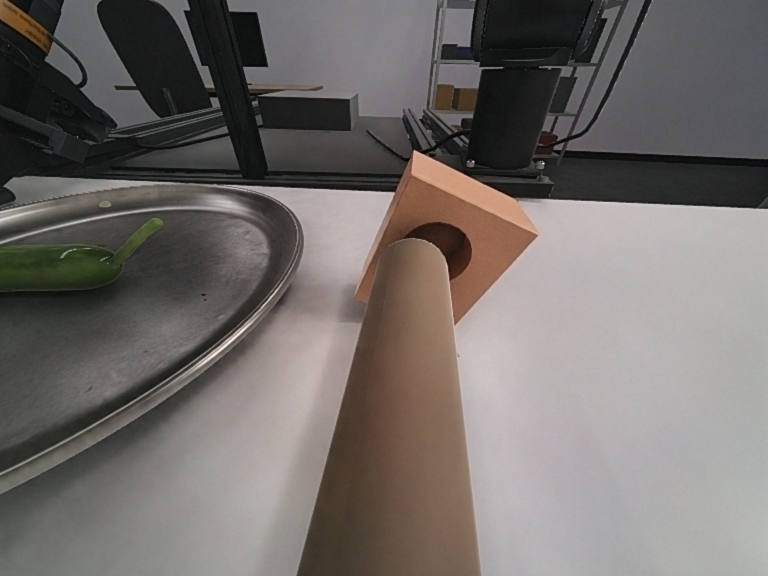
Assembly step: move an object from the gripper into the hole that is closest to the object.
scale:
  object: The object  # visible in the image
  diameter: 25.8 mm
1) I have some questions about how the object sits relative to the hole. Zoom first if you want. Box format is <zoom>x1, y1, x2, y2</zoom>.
<zoom>220, 136, 660, 576</zoom>
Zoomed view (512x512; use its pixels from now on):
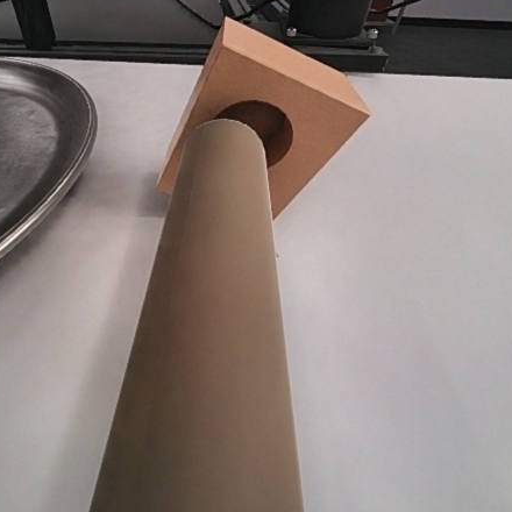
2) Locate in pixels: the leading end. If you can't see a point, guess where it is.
(223, 151)
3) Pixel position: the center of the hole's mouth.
(249, 139)
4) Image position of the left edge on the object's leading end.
(185, 151)
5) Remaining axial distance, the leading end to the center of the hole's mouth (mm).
9.0 mm
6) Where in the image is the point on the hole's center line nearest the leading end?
(250, 154)
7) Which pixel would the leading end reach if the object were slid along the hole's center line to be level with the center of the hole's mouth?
(224, 136)
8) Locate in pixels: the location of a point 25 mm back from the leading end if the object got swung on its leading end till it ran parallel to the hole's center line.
(220, 205)
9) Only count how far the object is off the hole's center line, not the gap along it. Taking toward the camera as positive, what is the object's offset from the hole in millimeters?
1.4 mm
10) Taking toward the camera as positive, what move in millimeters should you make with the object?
-1.4 mm
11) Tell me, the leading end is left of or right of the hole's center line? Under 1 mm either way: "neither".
Left
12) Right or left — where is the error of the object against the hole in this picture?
Left
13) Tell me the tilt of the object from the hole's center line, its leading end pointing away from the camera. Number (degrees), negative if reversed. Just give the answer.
1
